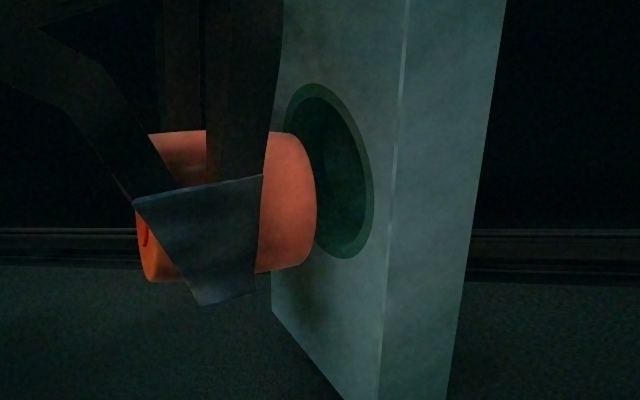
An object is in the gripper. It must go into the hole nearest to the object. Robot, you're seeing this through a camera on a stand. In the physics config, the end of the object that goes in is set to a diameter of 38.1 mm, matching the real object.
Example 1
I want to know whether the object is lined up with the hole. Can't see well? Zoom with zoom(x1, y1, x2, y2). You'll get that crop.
zoom(110, 0, 450, 340)
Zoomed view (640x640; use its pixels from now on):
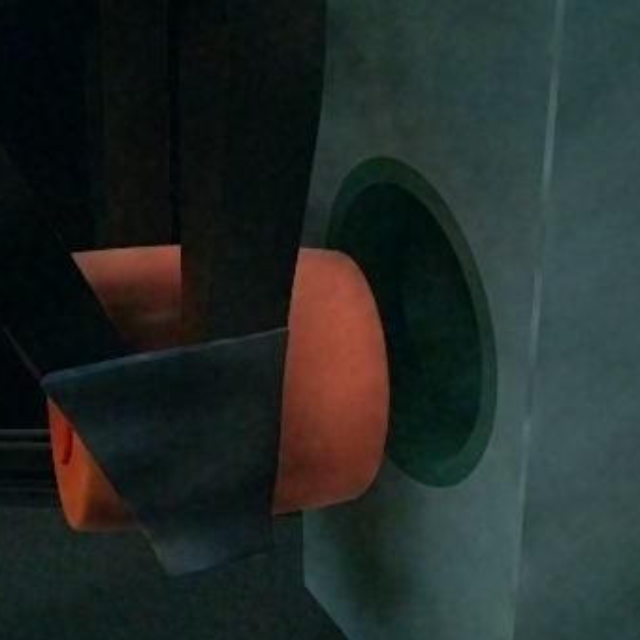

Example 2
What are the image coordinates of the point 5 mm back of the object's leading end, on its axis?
(310, 377)

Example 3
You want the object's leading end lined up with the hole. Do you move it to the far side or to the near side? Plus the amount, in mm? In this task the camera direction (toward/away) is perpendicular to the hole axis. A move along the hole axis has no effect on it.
6 mm to the near side

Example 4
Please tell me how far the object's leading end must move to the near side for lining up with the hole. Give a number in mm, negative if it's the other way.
6

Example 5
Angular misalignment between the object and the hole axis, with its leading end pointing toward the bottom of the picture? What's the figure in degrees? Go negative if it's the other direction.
10

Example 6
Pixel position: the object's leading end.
(342, 375)

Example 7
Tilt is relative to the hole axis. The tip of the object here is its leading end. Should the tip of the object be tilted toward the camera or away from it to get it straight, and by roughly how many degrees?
Away from the camera, 4°

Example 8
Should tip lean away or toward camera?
away

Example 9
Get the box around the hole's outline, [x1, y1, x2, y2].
[334, 181, 482, 464]

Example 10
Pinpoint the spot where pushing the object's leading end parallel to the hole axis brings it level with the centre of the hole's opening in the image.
(391, 363)

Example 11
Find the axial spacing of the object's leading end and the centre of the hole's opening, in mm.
8

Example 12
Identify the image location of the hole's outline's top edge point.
(367, 185)

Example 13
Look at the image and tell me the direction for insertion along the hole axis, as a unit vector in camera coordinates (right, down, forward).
[0.86, -0.22, 0.45]

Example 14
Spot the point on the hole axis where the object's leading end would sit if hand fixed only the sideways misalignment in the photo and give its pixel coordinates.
(350, 337)

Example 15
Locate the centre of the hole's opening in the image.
(401, 325)

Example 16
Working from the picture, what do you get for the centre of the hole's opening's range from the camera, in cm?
16.6 cm

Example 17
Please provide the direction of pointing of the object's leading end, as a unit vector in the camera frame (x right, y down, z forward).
[0.92, -0.06, 0.39]
